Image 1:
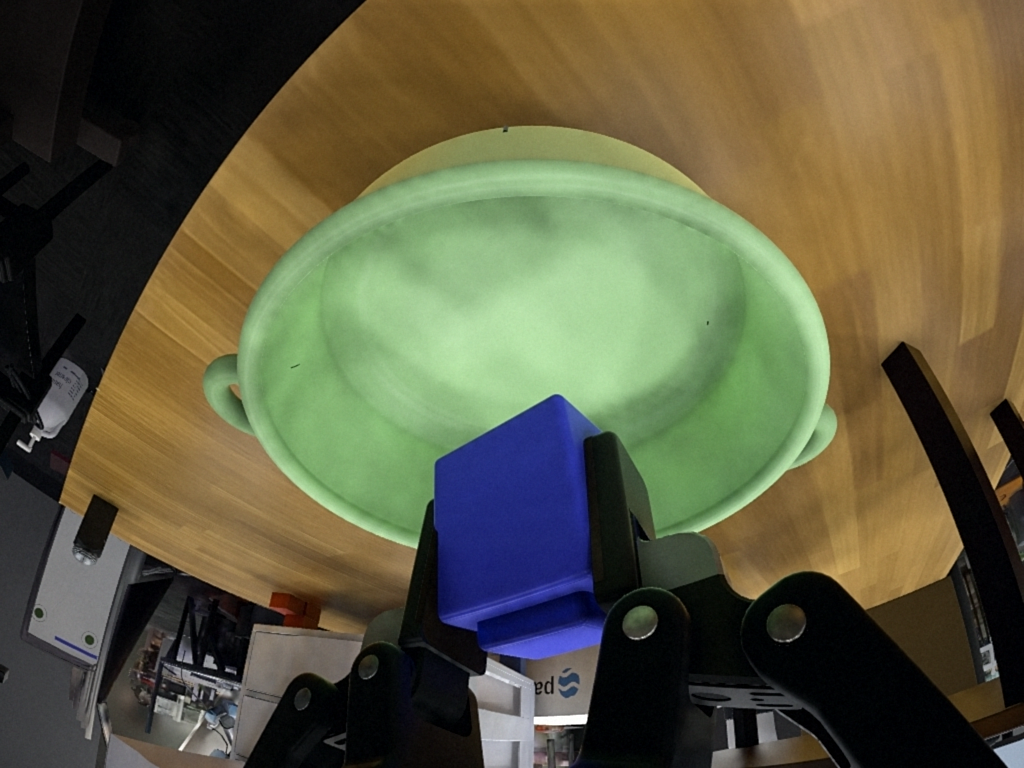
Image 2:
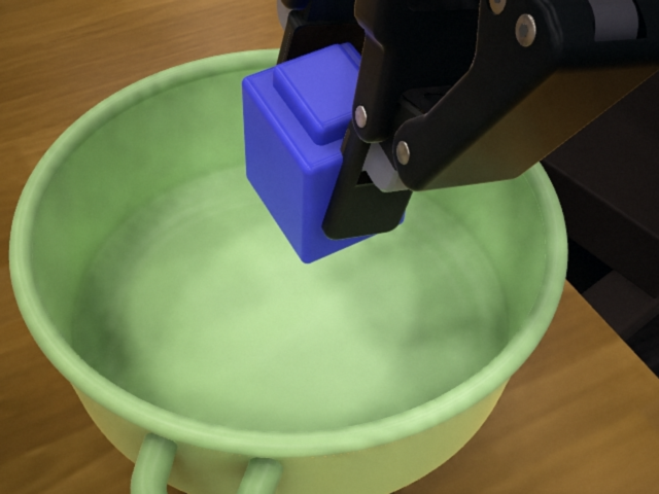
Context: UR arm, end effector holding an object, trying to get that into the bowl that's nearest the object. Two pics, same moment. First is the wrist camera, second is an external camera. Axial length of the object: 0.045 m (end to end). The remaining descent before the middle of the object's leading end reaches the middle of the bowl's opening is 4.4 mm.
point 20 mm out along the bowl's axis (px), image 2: x=290, y=156
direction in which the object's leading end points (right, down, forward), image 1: [-0.09, -0.72, 0.68]
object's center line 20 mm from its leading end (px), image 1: x=542, y=531
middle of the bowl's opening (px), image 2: x=290, y=208
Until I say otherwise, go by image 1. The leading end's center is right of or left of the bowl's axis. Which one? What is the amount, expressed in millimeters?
0.2 mm left
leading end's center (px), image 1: x=532, y=455
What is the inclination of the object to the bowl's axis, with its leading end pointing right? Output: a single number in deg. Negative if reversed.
-7
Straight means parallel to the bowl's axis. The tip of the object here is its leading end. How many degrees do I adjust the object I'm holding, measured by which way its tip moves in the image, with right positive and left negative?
7°
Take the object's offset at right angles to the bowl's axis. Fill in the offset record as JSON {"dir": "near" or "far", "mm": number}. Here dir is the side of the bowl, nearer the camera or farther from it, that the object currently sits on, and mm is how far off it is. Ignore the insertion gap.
{"dir": "near", "mm": 9.4}
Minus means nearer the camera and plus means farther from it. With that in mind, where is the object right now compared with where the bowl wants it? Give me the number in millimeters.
-9.4 mm
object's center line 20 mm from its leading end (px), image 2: x=326, y=152
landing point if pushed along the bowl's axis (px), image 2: x=323, y=211
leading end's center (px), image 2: x=324, y=200
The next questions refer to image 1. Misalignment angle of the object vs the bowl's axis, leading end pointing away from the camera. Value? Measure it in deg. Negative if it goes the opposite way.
1
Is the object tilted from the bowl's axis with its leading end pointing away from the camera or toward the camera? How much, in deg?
1 deg away
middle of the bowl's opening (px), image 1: x=533, y=461
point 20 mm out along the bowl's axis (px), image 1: x=532, y=531
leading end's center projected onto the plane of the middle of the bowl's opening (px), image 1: x=532, y=440
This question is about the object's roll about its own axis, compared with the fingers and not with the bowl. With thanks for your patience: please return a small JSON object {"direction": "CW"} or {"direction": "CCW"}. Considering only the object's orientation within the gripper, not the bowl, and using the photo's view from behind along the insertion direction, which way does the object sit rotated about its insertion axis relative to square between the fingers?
{"direction": "CCW"}
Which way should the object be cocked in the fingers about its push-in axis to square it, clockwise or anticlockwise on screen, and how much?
clockwise, 7°
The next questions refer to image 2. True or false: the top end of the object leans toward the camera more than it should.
True
